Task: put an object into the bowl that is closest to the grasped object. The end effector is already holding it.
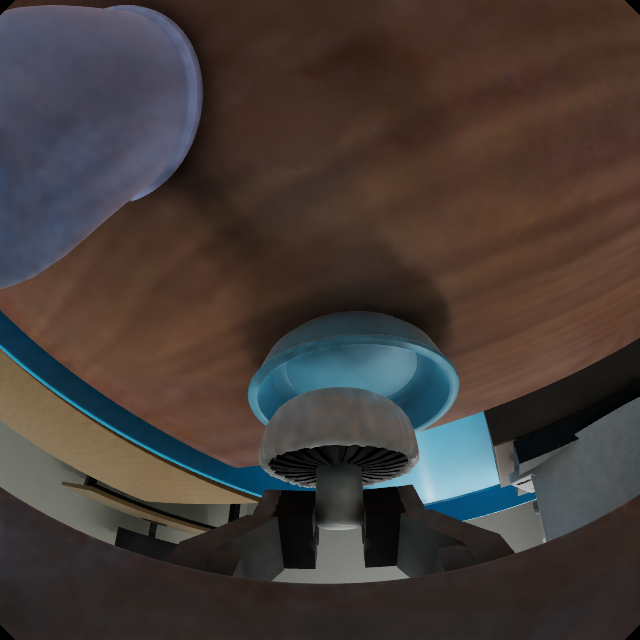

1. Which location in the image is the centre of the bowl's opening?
(354, 409)
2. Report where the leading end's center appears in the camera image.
(338, 414)
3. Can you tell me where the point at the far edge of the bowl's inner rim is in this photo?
(354, 445)
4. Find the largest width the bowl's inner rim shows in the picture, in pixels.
194 px
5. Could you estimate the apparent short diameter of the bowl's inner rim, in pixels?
98 px
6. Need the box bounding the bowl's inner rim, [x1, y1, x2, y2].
[256, 346, 451, 445]
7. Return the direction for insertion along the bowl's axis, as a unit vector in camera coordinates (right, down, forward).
[0.02, -0.70, 0.72]
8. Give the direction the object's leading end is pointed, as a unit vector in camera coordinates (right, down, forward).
[0.01, -0.70, 0.71]
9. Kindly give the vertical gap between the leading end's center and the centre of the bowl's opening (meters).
0.0055 m
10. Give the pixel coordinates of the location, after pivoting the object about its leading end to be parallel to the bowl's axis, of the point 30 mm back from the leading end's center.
(339, 508)
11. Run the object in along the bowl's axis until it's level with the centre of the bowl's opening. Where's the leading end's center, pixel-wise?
(337, 399)
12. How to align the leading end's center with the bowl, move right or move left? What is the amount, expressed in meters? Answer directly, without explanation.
Right, 0.0055 m
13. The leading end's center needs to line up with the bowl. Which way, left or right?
Right
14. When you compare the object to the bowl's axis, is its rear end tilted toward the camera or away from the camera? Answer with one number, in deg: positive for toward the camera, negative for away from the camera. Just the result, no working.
0
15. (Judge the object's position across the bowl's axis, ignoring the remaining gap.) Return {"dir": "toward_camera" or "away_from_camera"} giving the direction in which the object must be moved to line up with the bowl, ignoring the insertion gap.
{"dir": "away_from_camera"}
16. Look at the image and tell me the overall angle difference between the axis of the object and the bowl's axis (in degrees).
0 deg
